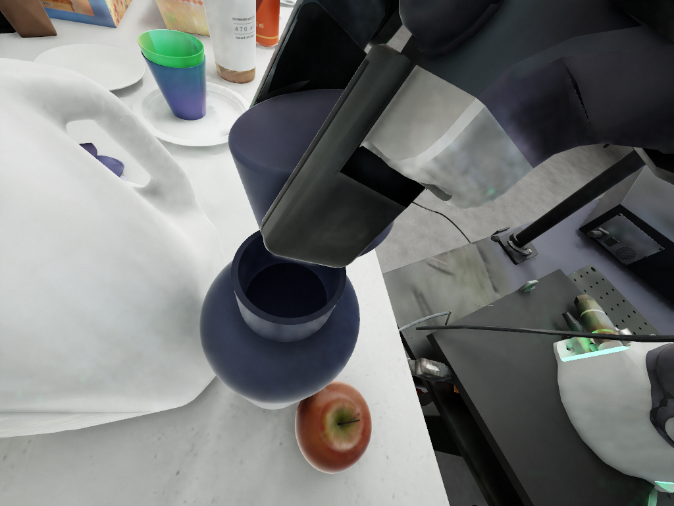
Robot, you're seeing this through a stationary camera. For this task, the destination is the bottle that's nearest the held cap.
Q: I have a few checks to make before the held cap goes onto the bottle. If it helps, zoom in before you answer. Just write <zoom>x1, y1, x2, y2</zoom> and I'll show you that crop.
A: <zoom>130, 80, 500, 450</zoom>
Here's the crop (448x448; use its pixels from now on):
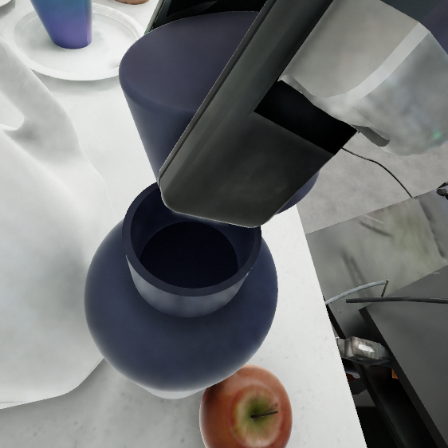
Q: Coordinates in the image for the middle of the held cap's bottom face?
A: (237, 159)
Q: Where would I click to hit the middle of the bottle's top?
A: (195, 228)
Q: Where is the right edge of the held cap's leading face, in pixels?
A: (320, 162)
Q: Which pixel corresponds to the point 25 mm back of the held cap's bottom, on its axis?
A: (230, 64)
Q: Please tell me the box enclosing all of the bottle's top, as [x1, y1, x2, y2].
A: [122, 174, 261, 296]
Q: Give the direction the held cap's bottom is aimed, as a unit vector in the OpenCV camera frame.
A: [0.03, 0.62, 0.78]
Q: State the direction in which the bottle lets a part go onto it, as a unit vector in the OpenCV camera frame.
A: [-0.21, 0.52, 0.83]
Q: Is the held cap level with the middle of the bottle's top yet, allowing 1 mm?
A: No
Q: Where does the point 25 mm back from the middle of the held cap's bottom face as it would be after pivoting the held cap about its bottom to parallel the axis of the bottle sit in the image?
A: (261, 74)
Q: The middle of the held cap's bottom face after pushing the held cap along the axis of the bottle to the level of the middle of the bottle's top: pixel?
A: (229, 188)
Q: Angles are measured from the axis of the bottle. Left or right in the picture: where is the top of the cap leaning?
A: Left
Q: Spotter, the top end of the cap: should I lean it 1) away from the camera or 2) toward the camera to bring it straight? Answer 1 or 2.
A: 2
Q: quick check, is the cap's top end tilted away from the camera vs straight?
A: yes
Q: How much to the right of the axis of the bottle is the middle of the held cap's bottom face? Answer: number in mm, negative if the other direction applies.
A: +7
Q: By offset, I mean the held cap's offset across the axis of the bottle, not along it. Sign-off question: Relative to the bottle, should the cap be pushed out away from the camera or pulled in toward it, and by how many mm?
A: In toward the camera, 15 mm
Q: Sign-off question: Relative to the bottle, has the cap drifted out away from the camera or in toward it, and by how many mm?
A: Out away from the camera, 15 mm
